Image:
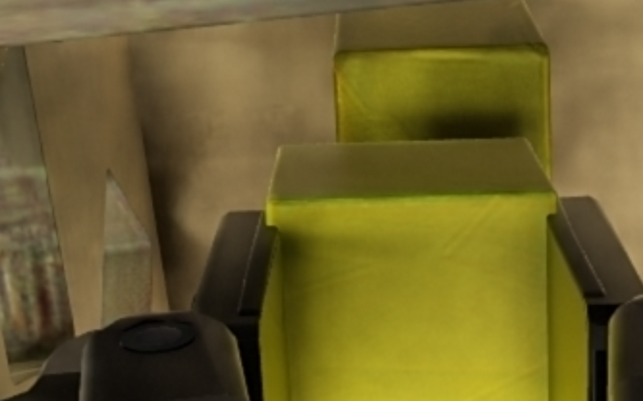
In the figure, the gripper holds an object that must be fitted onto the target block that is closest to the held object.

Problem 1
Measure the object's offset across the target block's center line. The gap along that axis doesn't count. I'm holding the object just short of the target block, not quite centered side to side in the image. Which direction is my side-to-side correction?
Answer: Rightward.
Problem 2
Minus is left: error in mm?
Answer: -6.2 mm
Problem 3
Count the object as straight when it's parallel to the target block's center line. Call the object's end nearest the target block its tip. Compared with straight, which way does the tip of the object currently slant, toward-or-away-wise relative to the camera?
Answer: Away from the camera
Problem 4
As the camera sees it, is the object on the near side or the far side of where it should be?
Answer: the far side
